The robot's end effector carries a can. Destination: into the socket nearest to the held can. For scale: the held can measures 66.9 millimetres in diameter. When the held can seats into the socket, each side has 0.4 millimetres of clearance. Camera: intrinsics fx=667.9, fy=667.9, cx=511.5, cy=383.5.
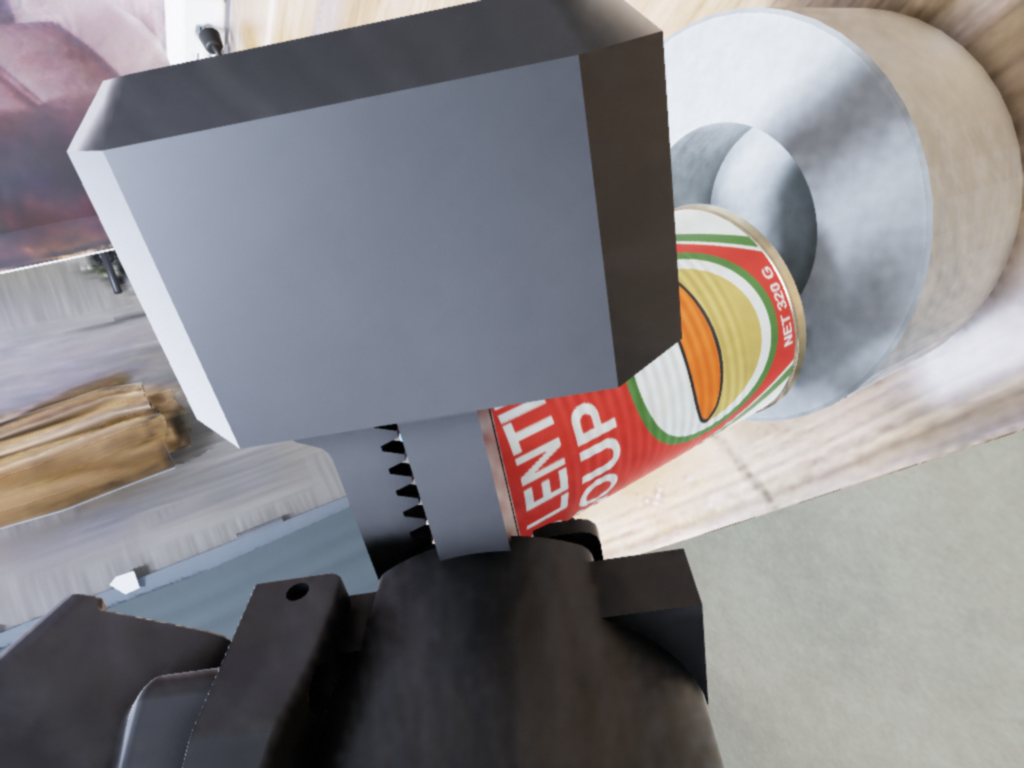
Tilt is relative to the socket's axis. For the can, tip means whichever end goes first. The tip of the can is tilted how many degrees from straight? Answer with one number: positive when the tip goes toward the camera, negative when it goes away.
+7°
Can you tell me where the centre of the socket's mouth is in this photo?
[719, 233]
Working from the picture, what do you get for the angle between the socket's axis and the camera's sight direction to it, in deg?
39
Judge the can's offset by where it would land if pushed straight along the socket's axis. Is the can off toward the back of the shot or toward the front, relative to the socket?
Toward the front
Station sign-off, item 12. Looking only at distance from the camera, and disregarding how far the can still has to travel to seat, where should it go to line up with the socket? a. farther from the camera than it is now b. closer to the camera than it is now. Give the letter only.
a
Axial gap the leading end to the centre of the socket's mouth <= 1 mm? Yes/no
No
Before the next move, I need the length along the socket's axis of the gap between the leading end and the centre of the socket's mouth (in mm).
17.0
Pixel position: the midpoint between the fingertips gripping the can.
[512, 389]
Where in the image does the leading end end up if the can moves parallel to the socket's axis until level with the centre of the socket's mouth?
[747, 299]
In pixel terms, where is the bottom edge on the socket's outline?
[746, 334]
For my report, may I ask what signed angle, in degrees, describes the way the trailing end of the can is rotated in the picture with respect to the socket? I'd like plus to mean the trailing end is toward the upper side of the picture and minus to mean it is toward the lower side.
-5°
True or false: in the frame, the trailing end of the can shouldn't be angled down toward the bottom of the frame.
True
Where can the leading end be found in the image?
[712, 311]
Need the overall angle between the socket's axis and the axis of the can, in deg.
9
